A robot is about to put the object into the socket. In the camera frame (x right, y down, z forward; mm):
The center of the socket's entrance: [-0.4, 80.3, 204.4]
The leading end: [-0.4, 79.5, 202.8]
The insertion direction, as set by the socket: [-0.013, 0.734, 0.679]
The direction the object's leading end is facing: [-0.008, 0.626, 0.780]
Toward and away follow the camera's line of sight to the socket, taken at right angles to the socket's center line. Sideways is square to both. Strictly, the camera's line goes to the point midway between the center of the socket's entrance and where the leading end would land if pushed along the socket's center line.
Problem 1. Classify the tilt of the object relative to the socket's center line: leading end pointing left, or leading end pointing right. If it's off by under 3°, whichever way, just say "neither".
neither

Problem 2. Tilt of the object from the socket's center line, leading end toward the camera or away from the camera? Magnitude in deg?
Away, 8°

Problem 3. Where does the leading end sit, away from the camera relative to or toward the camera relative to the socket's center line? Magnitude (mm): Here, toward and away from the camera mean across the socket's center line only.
Toward, 0.7 mm

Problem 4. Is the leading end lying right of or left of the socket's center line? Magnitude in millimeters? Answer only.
Left, 0.1 mm
